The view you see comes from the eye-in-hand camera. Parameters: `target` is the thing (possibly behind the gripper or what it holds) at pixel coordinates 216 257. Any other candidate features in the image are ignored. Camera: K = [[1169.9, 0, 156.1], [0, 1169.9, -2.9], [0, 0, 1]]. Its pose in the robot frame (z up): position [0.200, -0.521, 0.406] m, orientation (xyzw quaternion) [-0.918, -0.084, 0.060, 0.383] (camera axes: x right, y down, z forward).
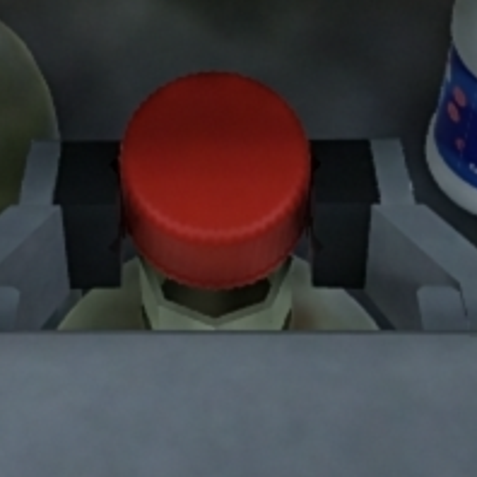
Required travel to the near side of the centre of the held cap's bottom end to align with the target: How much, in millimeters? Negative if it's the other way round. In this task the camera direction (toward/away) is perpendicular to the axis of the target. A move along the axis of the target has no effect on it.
6.7

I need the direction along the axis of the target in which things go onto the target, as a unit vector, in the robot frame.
[0.00, 0.00, -1.00]

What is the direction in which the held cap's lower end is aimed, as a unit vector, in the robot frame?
[-0.04, 0.22, -0.97]

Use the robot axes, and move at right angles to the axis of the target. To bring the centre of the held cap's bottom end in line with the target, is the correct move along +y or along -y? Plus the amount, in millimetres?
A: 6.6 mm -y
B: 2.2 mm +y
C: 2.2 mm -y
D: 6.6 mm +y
A

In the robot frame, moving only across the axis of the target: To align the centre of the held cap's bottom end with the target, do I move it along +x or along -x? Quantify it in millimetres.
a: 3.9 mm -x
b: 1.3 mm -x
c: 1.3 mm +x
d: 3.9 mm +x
c

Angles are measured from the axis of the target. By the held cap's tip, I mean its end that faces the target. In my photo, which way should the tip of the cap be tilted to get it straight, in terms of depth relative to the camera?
Toward the camera

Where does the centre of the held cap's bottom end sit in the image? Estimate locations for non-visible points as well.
(215, 199)

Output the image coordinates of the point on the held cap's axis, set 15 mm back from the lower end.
(214, 161)

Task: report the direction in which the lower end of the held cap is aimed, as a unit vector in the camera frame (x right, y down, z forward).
[0.05, 0.54, 0.84]

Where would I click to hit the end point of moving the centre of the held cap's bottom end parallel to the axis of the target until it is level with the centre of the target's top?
(215, 223)

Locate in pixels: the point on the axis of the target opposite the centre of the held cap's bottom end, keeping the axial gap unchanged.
(216, 233)

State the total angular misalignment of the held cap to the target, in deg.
13°
